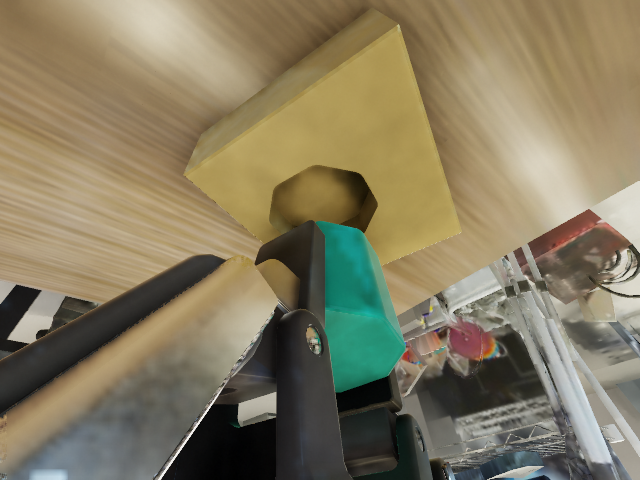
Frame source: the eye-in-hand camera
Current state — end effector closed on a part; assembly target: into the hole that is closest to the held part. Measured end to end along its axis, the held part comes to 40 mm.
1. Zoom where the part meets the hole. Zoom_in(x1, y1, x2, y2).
zoom_in(160, 140, 480, 460)
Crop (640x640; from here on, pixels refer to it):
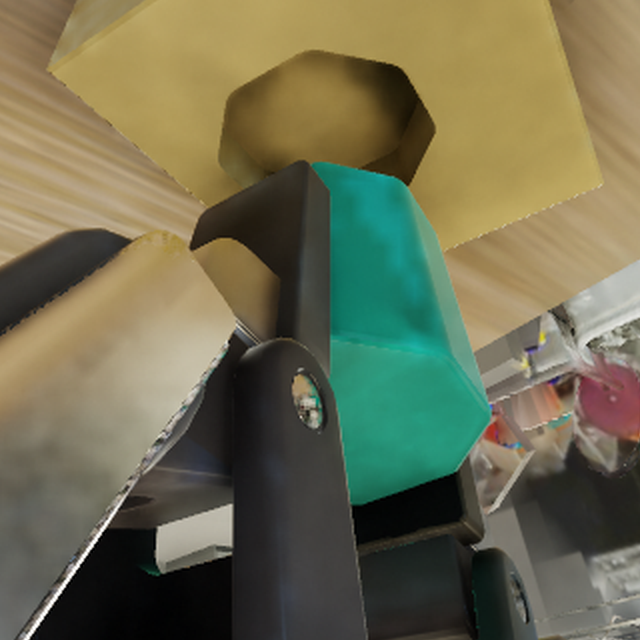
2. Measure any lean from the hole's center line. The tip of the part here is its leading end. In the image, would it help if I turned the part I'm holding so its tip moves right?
No
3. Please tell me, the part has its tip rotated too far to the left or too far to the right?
Too far to the right.
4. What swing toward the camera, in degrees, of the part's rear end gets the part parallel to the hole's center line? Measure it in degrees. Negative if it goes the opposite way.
-11.8
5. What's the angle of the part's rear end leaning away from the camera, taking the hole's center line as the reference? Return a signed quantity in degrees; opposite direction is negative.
-11.8
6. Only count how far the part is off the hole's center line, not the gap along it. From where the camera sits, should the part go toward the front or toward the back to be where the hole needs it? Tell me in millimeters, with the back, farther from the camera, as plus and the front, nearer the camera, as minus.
-17.3 mm
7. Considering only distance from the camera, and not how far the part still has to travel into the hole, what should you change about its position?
Move it closer to the camera
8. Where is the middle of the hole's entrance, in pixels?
[326, 146]
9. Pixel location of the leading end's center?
[334, 247]
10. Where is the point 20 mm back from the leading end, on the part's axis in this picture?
[337, 324]
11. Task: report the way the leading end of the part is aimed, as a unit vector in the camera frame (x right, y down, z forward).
[-0.01, -0.57, 0.82]
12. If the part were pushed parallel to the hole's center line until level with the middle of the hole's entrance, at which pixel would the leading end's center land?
[328, 209]
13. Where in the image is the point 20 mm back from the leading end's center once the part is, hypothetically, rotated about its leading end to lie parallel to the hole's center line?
[347, 338]
